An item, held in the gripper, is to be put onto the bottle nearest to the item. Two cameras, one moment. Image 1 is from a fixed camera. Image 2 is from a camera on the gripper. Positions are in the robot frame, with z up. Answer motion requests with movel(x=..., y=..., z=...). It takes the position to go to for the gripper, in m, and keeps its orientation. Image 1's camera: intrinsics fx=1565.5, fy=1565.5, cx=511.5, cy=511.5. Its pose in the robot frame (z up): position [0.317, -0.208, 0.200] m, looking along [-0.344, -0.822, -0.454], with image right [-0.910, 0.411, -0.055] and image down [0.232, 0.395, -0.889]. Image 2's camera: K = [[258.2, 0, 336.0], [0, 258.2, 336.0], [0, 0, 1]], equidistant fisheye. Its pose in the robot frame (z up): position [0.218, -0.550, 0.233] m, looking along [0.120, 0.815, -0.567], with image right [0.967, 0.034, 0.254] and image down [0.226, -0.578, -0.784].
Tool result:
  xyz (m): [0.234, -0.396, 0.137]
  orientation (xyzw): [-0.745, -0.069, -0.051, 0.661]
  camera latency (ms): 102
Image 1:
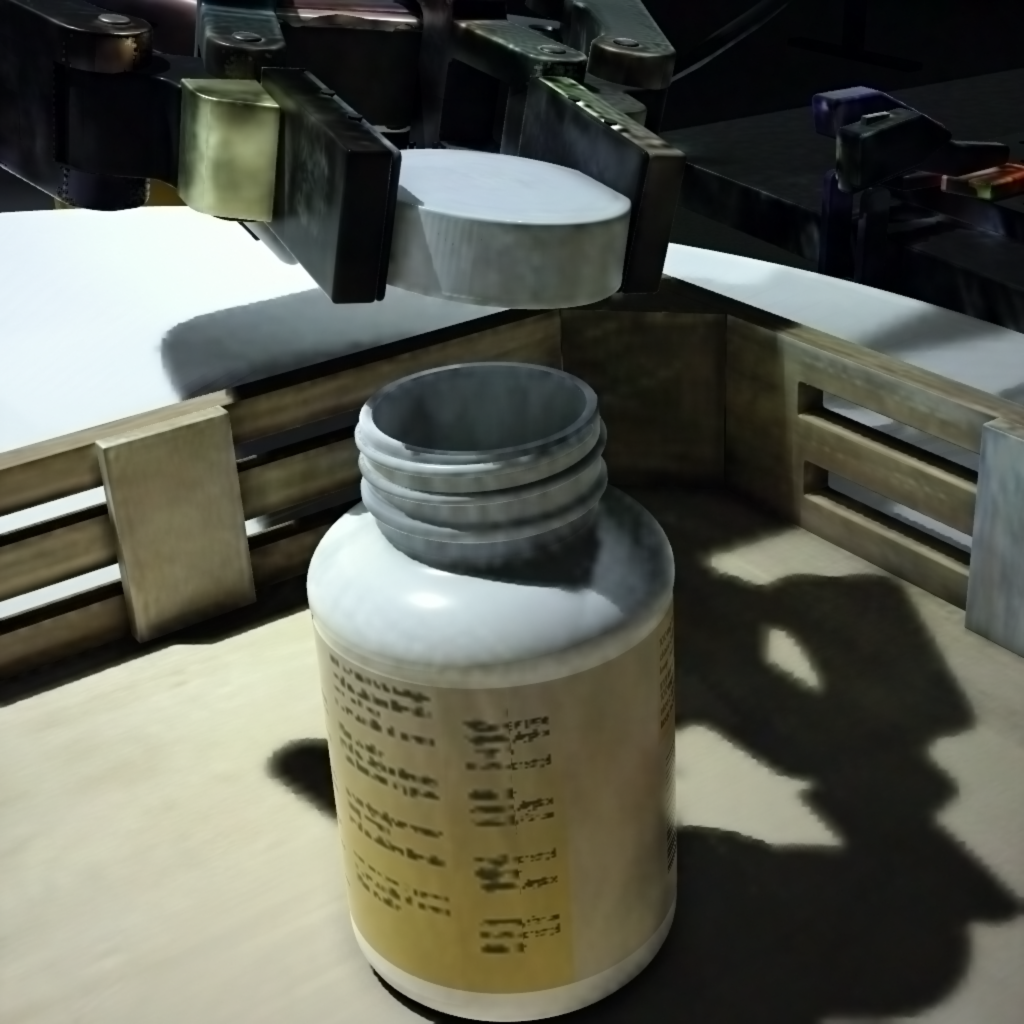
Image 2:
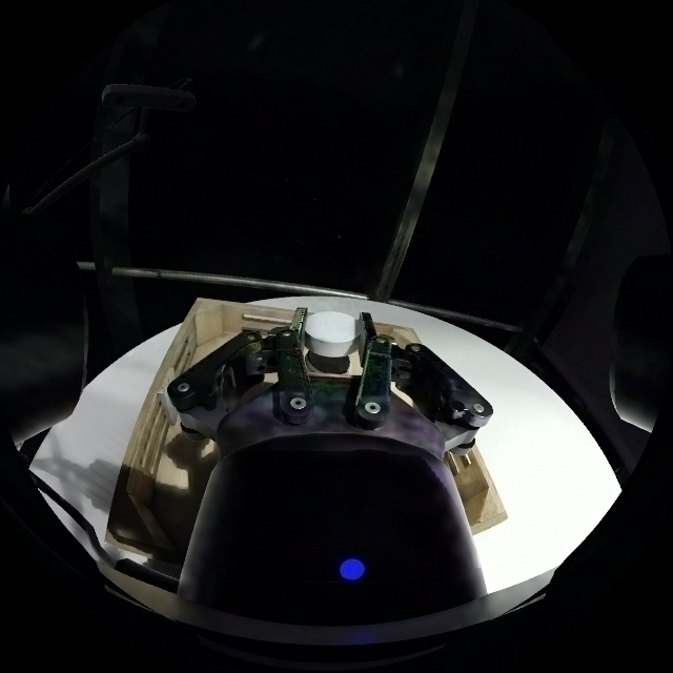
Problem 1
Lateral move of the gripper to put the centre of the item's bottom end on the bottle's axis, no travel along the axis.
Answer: movel(x=0.238, y=-0.392, z=0.137)
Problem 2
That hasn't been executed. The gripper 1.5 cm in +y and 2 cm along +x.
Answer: movel(x=0.254, y=-0.381, z=0.137)
